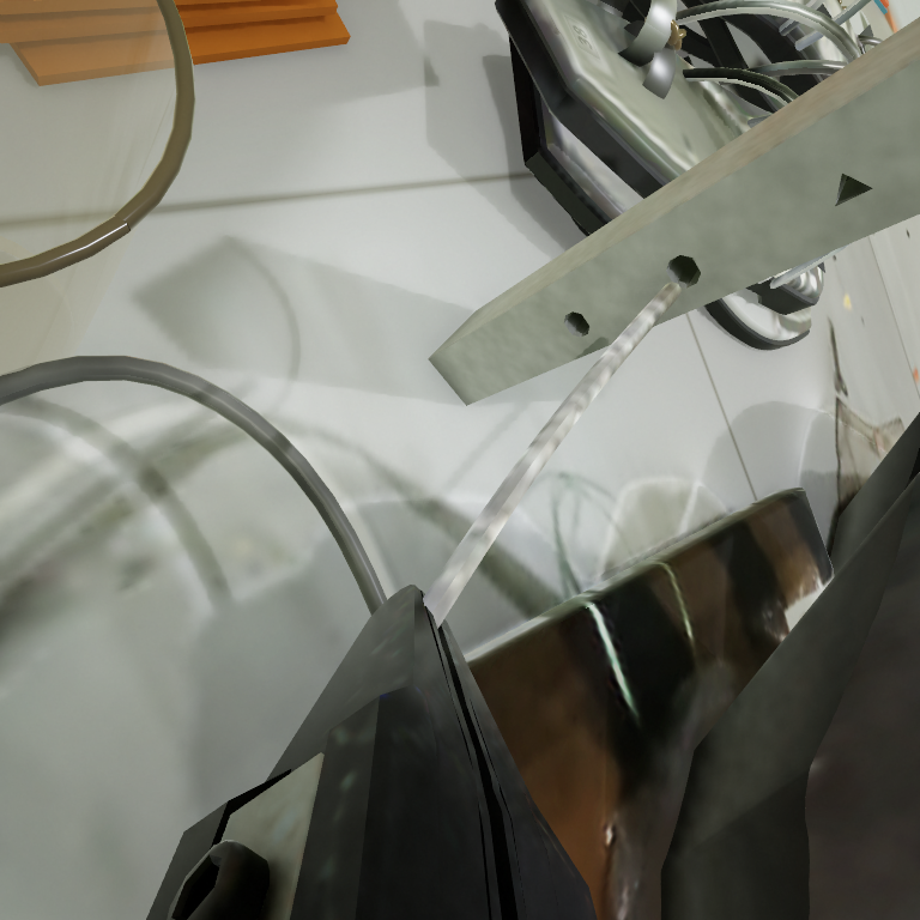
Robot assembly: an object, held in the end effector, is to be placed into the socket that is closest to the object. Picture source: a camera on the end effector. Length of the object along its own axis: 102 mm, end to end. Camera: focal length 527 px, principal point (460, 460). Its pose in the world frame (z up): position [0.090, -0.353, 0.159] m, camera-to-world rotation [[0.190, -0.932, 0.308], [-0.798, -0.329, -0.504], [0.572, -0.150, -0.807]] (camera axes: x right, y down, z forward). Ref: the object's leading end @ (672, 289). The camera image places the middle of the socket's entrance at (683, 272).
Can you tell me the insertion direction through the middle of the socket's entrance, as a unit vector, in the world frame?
[0.88, -0.47, 0.00]
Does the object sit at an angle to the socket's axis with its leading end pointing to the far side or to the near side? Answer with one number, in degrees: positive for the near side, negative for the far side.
0.9
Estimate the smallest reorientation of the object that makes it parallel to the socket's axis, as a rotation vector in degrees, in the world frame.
[1, 1, 1]
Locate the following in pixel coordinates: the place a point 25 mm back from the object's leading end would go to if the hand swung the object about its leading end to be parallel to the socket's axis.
(627, 357)
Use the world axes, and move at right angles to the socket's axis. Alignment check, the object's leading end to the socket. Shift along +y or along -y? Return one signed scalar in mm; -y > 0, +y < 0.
1.4
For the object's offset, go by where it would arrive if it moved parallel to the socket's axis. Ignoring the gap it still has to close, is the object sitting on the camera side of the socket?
Yes
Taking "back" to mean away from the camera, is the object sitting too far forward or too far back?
too far forward
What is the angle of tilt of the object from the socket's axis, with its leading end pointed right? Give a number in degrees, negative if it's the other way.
1.1
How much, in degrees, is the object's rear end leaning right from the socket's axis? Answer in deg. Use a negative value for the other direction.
-1.1
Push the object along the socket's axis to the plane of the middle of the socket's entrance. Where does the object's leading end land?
(692, 259)
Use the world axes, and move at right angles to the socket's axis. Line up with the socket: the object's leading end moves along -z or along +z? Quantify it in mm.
-z, 3.2 mm
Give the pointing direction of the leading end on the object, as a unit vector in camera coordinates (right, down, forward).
[0.56, -0.67, 0.49]
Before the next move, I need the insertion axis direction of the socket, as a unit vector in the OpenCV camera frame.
[0.54, -0.67, 0.51]
